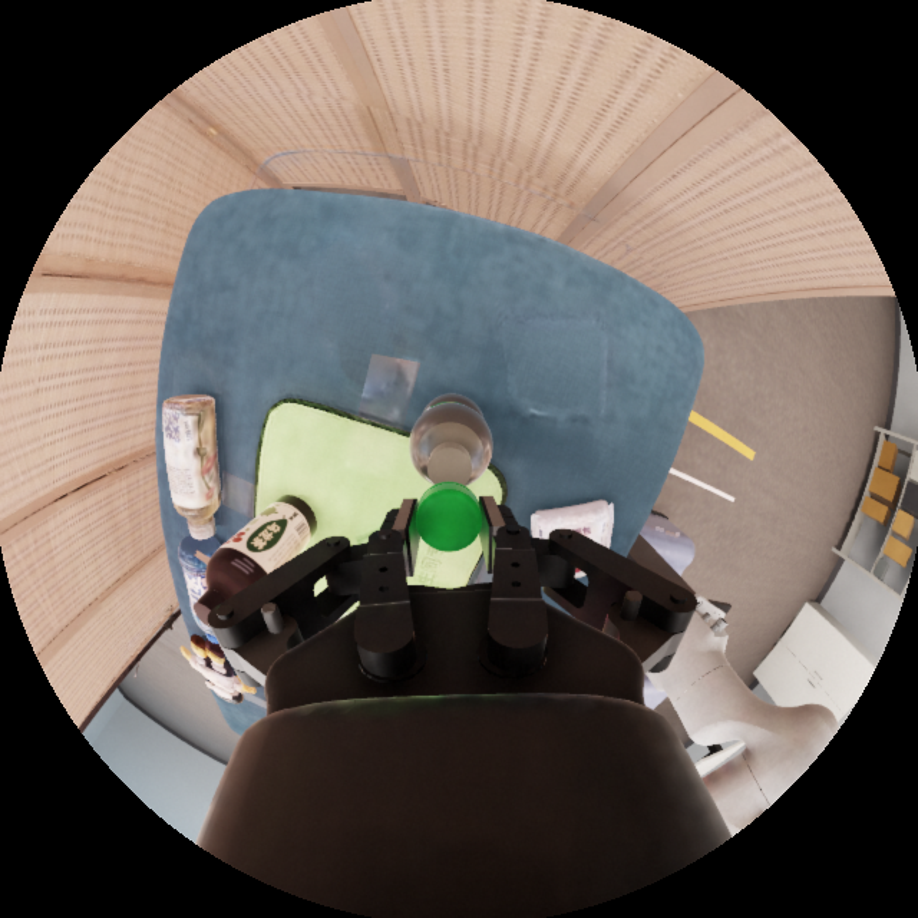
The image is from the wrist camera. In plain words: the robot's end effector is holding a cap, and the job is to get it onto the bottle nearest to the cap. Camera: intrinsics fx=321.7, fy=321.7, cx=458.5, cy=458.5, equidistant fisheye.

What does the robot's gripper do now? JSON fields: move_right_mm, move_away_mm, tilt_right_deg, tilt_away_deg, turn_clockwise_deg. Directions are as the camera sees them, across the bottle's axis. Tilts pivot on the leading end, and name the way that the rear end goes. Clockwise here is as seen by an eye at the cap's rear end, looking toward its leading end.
{"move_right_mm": -0.6, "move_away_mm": -11.5, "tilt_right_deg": -1, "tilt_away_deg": 9, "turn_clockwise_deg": 0}
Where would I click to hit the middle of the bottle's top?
(449, 469)
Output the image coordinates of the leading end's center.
(448, 511)
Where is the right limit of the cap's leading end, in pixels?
(479, 512)
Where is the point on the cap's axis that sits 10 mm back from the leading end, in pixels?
(448, 517)
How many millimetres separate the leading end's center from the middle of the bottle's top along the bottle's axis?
Hard to tell at this size: probably 23 to 42 mm. A closer look would help.
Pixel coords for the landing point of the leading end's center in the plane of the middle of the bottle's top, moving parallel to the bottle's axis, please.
(449, 488)
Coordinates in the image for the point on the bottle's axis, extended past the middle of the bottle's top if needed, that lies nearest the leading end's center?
(448, 489)
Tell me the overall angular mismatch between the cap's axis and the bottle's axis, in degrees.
9
